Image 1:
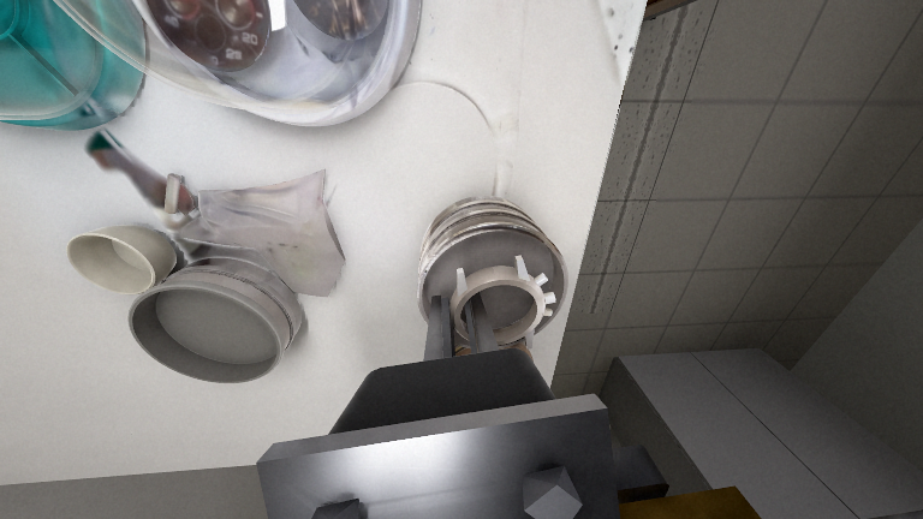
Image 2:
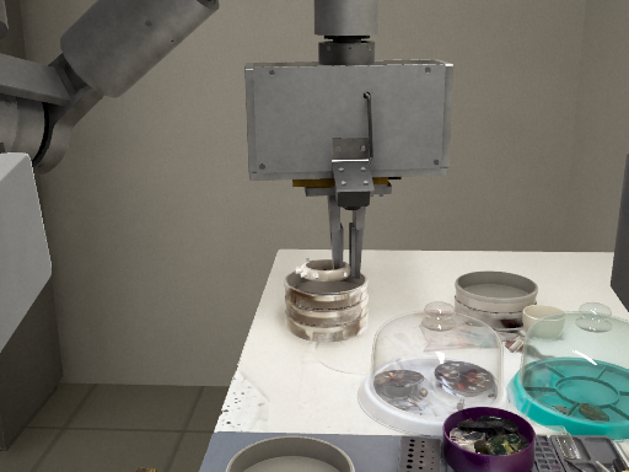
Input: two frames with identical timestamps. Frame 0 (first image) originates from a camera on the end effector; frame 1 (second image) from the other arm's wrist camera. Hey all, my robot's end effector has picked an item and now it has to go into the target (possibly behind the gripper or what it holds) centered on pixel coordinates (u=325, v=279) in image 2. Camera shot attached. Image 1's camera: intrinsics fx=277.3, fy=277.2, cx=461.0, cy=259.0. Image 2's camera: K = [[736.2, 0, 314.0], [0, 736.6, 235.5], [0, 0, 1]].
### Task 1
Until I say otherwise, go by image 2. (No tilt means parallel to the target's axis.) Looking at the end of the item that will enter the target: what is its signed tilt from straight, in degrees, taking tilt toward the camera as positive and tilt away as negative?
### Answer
4°
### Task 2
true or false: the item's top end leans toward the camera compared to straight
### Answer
false
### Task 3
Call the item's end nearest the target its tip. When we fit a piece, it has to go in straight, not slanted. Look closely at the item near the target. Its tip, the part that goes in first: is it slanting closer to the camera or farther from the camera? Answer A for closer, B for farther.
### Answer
A
